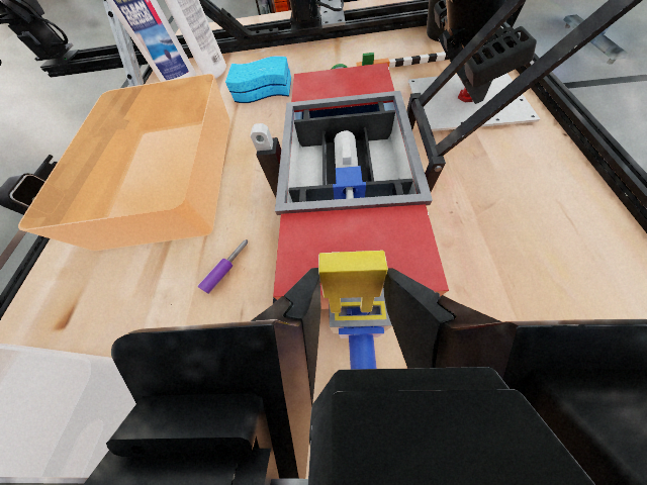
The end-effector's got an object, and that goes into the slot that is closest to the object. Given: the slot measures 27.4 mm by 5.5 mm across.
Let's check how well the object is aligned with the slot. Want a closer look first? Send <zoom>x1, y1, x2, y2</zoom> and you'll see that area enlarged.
<zoom>290, 230, 410, 350</zoom>
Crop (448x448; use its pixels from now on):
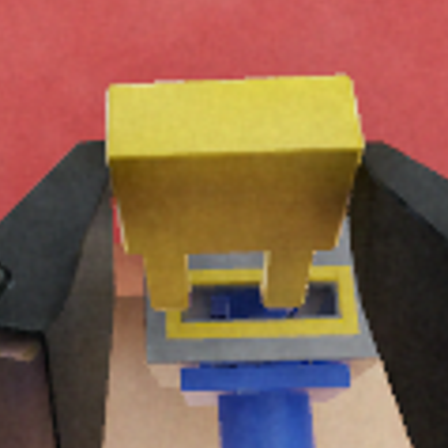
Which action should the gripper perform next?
Swing the object's back end 11 degrees toward the bottom of the picture, pivoting on its lower end. Shift the object 6.2 mm to the right and 1.3 mm toward the top of the picture. Then guide it straight in.
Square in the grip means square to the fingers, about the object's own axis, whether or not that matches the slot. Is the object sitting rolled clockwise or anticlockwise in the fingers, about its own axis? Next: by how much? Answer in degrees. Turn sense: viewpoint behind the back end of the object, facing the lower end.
1 degree clockwise
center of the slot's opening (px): [259, 301]
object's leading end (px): [225, 305]
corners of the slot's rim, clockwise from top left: [180, 285], [337, 280], [342, 318], [182, 323]
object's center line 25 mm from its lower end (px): [227, 243]
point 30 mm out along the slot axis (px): [268, 264]
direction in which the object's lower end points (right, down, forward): [0.09, 0.61, 0.78]
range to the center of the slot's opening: 16.0 cm
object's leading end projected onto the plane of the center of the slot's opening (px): [225, 309]
